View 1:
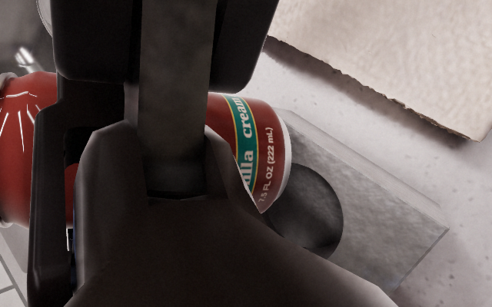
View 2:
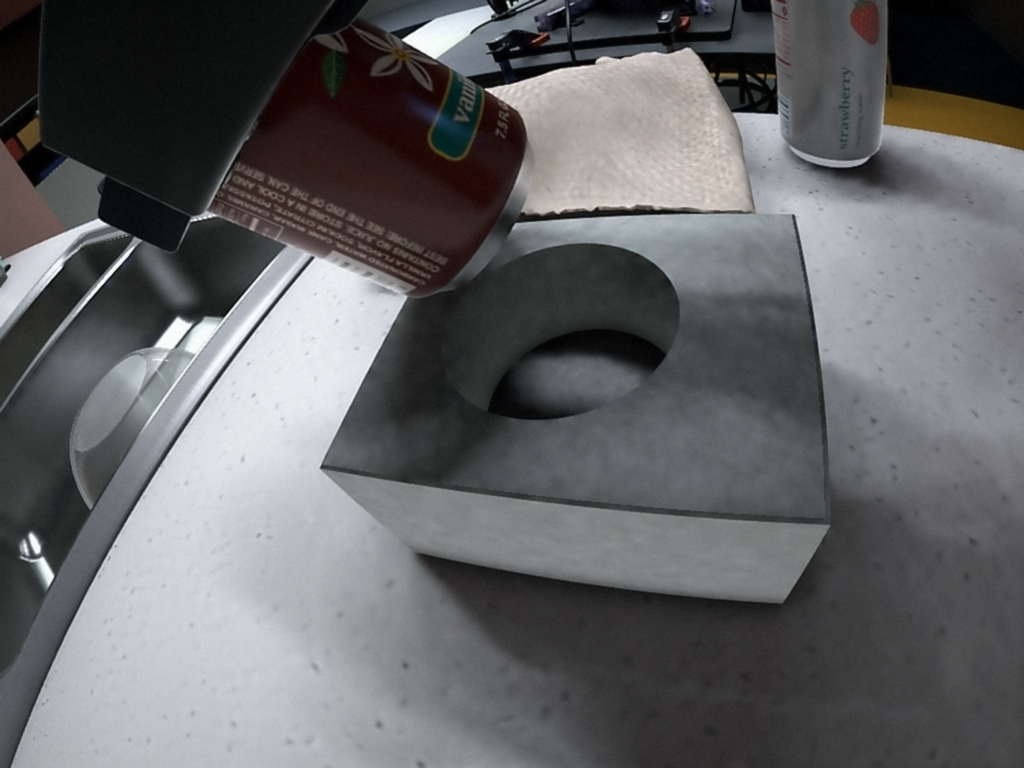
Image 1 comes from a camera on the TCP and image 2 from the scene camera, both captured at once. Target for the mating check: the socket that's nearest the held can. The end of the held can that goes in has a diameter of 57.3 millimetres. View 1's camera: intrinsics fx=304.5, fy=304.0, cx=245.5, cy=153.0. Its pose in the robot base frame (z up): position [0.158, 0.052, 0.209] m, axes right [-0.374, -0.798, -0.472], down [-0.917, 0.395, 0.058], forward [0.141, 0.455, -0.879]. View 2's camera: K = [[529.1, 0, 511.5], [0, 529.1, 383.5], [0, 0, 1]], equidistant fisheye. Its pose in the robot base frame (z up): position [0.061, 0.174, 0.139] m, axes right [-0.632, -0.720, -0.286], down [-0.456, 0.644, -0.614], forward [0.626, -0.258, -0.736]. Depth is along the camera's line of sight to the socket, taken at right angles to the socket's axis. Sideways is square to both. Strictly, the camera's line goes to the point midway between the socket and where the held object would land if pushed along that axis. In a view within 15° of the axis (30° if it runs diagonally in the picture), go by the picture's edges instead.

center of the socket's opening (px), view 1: (287, 215)
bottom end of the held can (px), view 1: (265, 157)
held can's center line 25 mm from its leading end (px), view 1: (219, 155)
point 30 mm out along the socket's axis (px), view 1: (265, 231)
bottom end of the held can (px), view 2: (480, 213)
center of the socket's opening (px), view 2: (556, 318)
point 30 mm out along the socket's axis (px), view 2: (522, 216)
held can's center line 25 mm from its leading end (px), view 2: (400, 170)
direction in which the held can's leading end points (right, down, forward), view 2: [0.78, 0.31, 0.54]
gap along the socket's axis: 15.8 mm
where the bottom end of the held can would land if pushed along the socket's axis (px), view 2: (498, 257)
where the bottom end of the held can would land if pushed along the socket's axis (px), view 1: (277, 155)
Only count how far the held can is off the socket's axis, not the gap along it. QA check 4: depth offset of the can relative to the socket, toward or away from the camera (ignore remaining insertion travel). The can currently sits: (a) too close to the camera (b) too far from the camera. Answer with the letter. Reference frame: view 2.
b
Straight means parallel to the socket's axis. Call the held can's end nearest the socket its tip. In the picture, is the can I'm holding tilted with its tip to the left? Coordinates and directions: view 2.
No
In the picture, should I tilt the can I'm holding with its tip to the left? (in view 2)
Yes
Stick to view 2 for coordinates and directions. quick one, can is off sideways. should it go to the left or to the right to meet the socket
to the right
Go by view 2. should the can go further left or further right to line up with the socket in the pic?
further right
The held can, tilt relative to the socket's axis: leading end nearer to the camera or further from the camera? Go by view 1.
nearer
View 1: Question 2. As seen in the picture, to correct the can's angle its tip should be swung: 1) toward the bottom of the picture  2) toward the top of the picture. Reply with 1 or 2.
2
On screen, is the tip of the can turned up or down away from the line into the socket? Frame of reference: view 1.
down
